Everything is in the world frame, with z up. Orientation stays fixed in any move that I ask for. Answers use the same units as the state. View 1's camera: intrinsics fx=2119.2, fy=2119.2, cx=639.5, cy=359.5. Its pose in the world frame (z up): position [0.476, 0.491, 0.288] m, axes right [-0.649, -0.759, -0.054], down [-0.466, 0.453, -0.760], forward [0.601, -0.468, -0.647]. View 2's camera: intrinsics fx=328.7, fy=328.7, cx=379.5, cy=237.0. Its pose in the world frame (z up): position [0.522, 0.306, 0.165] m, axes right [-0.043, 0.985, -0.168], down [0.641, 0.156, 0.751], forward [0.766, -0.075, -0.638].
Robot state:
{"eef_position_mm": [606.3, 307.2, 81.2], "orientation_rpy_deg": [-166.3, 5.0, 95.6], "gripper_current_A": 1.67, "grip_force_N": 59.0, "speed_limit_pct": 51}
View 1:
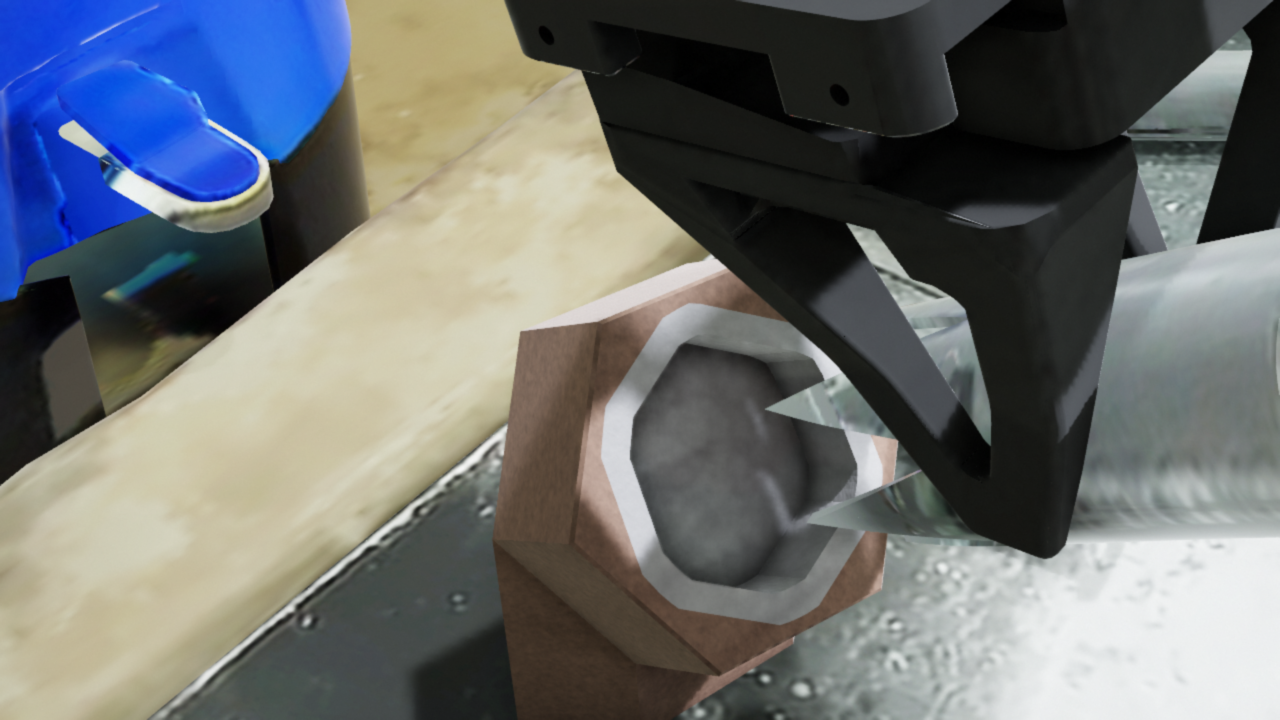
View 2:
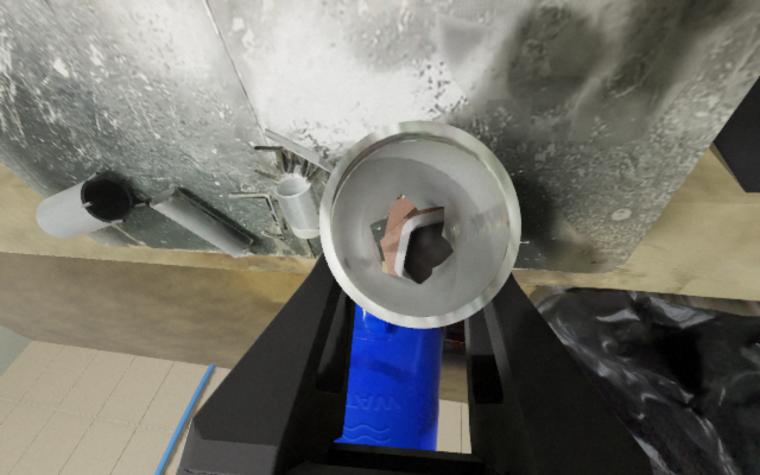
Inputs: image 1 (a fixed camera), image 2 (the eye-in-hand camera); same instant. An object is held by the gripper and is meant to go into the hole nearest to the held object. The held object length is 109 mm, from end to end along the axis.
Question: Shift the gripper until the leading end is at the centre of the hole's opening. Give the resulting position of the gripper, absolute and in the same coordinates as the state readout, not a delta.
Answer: [614.1, 325.6, 81.4]
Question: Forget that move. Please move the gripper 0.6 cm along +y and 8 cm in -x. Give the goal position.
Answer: [526.3, 313.2, 81.2]
